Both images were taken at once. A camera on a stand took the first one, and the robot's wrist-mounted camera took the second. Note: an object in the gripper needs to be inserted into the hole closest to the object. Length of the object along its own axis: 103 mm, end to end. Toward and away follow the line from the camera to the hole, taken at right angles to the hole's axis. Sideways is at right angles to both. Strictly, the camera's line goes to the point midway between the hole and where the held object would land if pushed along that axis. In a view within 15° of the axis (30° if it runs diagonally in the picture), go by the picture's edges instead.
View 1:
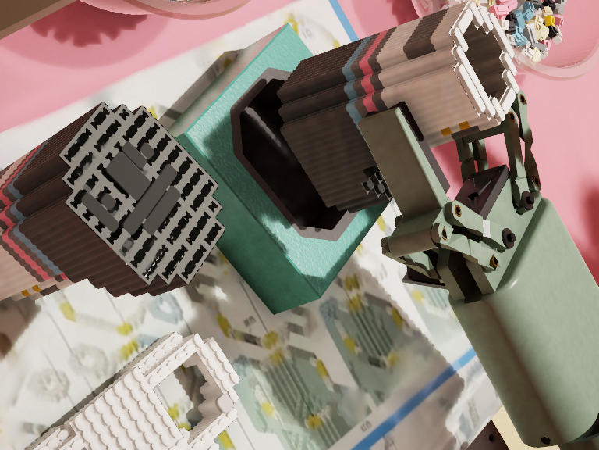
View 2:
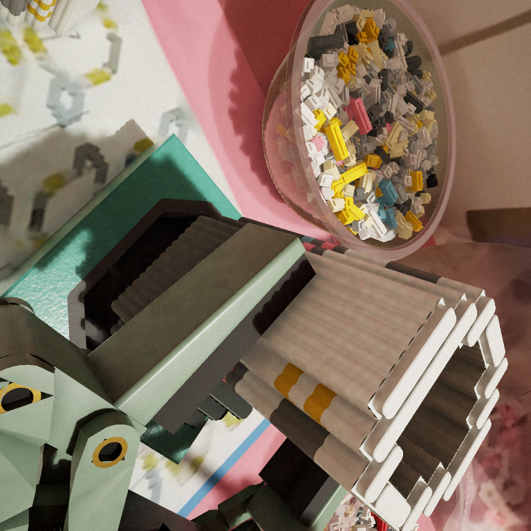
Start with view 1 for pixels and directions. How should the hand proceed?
Swing the object's rear end 6° toward the top of the picture and 11° toward the viewer, pivoting on its leading end. Shift the object 0.25 cm toward the bottom of the picture and 0.25 cm toward the viewer. Then push it straight in.
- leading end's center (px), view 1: x=326, y=137
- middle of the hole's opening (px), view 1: x=302, y=154
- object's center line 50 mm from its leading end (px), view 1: x=405, y=110
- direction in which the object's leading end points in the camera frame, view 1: [-0.78, 0.23, 0.58]
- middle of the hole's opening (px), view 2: x=178, y=299
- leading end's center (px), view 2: x=205, y=306
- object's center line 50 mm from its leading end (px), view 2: x=277, y=355
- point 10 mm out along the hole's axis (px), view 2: x=188, y=302
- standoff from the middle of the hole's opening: 1.89 cm
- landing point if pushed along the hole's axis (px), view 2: x=185, y=301
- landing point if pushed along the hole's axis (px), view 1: x=303, y=148
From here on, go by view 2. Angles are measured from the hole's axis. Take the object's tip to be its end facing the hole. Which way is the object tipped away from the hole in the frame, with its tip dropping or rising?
rising
